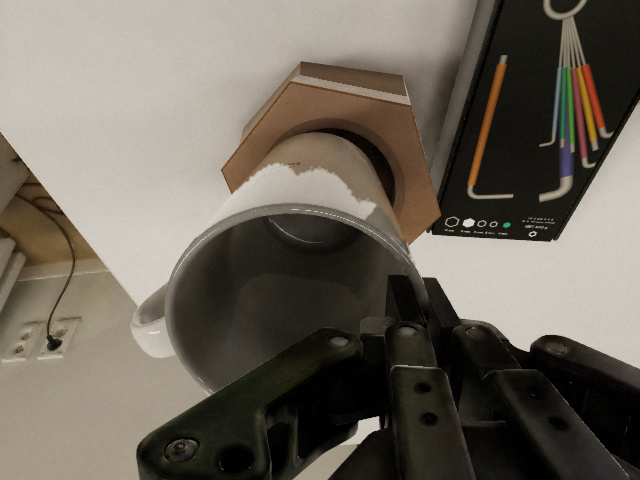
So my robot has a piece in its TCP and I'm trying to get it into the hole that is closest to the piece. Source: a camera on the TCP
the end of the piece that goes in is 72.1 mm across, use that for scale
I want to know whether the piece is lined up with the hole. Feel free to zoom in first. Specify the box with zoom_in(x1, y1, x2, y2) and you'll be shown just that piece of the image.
zoom_in(150, 50, 480, 380)
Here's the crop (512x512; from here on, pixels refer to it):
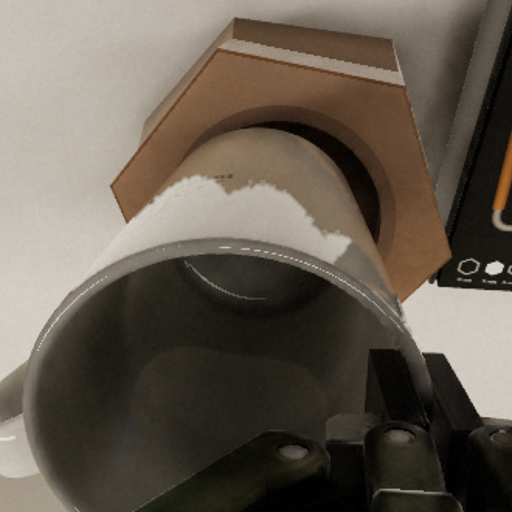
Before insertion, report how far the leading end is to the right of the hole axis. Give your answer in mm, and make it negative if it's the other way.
-7
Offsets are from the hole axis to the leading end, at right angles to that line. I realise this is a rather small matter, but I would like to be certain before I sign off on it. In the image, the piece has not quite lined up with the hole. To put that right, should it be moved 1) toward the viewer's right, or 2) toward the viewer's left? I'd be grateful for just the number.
1
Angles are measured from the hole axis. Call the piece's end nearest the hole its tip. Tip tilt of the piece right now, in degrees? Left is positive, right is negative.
+4°
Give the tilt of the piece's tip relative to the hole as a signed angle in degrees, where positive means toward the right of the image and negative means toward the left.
-4°
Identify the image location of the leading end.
[259, 224]
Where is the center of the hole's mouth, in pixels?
[279, 221]
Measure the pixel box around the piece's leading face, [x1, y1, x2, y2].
[162, 127, 356, 311]
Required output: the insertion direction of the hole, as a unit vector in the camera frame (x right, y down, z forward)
[0.11, -0.41, 0.91]
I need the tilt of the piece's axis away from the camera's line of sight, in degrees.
20
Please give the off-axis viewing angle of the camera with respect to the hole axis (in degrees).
19
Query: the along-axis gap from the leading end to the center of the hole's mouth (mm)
5
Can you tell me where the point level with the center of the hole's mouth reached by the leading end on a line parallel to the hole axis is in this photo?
[260, 220]
